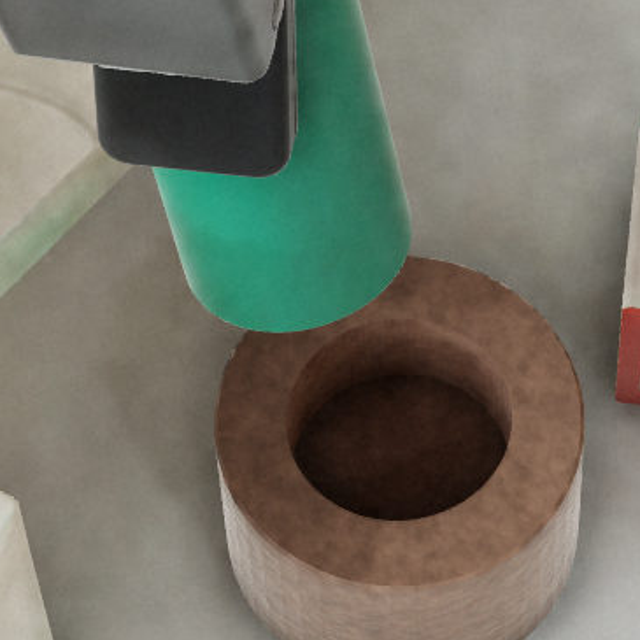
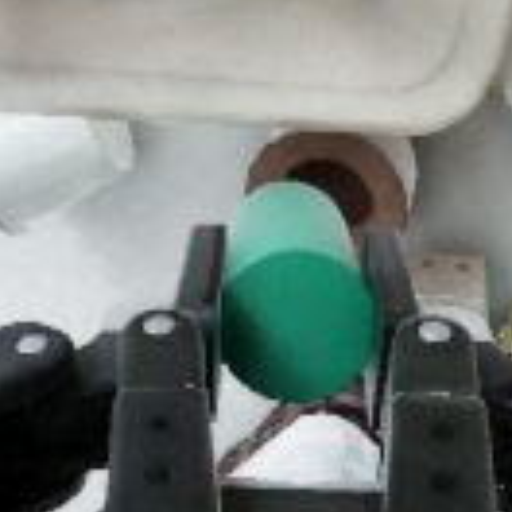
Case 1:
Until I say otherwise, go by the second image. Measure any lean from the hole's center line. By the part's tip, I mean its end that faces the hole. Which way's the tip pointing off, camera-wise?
Away from the camera.
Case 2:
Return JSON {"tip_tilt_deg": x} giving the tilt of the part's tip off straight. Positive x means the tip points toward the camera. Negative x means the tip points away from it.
{"tip_tilt_deg": -15}
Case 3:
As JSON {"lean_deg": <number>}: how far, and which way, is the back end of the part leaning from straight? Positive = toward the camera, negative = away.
{"lean_deg": 15}
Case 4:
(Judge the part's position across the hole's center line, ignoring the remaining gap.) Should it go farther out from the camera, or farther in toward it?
Farther out from the camera, 11 mm.
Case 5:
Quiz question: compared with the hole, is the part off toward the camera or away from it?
Toward it
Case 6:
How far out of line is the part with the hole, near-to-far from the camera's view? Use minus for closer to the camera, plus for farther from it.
-11 mm
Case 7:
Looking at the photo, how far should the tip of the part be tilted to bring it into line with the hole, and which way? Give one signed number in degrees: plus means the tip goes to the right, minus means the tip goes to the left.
8°
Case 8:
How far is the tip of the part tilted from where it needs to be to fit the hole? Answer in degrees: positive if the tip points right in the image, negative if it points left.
-8°
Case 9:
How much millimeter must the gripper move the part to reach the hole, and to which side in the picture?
5 mm to the right
